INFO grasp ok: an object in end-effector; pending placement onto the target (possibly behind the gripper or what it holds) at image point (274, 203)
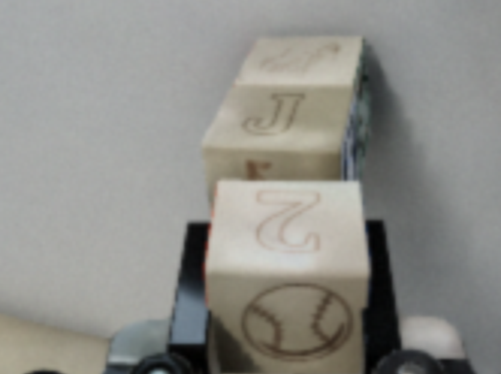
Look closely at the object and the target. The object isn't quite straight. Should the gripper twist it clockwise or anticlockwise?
anticlockwise
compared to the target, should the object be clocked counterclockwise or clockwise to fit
counterclockwise
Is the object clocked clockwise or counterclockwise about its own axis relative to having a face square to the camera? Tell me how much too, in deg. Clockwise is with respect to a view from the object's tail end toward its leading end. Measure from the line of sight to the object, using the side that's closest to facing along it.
0°
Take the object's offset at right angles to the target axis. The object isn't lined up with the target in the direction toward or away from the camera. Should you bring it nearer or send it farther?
Nearer
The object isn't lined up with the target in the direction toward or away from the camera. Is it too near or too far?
Too far
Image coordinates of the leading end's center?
(288, 233)
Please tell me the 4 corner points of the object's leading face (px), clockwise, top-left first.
(217, 176), (360, 178), (353, 283), (222, 282)
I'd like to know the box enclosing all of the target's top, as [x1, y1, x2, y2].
[198, 143, 345, 259]
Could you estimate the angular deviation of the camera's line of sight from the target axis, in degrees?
37
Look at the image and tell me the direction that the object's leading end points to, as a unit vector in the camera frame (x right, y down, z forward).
[0.00, -0.38, 0.93]
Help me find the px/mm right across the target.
4.5
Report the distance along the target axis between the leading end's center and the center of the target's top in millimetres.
4.7 mm
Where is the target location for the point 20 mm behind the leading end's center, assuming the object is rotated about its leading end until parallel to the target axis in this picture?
(270, 292)
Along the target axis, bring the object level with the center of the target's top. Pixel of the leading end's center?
(292, 221)
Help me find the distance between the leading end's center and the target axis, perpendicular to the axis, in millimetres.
6.0
